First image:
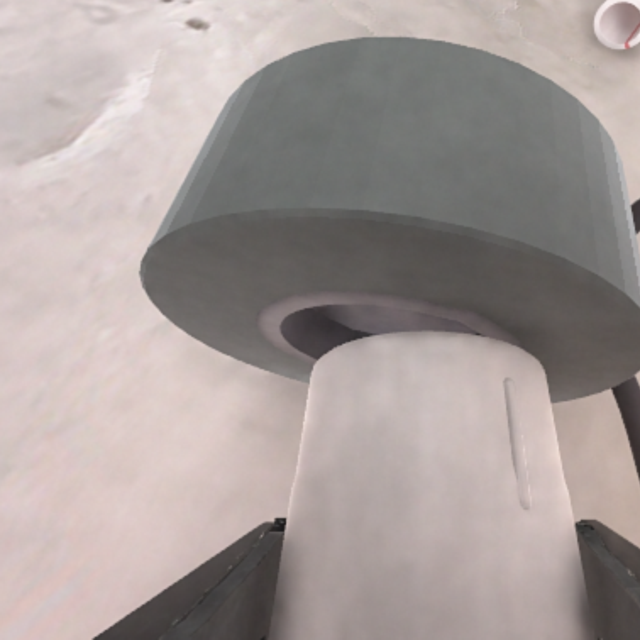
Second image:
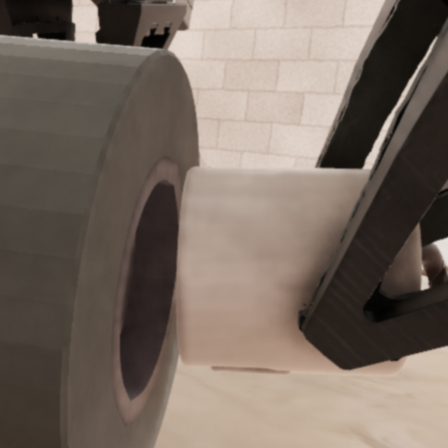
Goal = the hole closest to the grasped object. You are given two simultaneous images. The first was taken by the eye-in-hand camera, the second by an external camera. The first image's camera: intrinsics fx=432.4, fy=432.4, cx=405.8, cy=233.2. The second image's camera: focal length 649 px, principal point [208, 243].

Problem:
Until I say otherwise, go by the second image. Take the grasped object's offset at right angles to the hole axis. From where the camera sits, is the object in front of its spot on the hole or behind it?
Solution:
behind
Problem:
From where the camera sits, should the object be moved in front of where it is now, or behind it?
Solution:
in front
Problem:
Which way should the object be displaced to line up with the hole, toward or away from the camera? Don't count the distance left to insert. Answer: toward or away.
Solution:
toward
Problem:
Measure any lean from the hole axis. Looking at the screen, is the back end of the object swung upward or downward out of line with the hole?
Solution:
upward
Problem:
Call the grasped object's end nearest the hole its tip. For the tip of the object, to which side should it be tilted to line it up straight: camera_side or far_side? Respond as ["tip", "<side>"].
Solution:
["tip", "far_side"]
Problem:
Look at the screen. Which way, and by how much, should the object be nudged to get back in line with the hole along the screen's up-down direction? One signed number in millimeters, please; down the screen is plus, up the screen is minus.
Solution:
+5.3 mm
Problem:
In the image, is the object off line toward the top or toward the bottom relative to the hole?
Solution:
Toward the top
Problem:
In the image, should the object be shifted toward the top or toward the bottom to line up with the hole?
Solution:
Toward the bottom
